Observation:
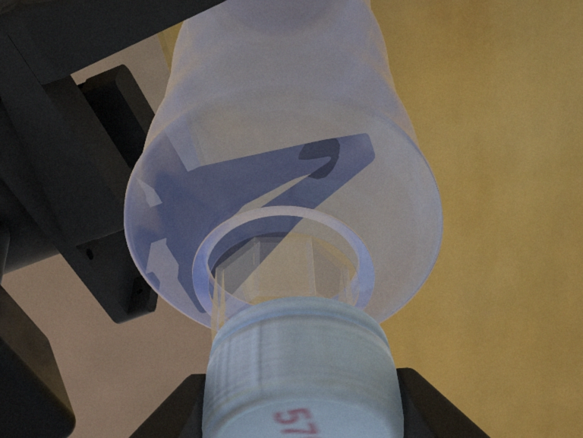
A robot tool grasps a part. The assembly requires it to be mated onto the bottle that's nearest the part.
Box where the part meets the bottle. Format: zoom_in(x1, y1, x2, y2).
zoom_in(120, 158, 400, 438)
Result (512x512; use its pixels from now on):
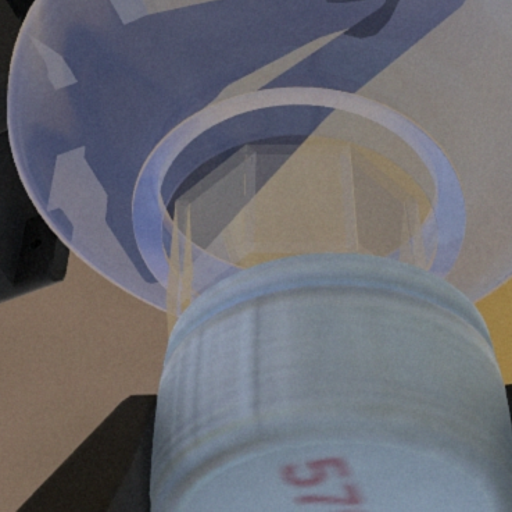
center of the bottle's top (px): (298,338)
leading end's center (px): (328,357)
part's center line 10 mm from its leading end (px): (332,445)
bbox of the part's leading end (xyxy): [165, 248, 491, 447]
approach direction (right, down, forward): [-0.02, -0.59, 0.81]
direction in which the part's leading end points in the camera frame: [-0.02, -0.67, 0.74]
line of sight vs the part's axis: 53°
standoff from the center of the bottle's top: 2 mm

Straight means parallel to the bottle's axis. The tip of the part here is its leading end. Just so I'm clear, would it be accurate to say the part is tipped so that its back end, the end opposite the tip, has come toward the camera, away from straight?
No

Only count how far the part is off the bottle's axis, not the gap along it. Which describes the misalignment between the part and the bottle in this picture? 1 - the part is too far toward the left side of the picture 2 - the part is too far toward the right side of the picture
2

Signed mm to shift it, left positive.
3 mm

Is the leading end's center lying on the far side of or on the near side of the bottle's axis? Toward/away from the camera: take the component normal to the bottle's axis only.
far side

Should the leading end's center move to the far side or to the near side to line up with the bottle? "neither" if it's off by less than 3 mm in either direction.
neither
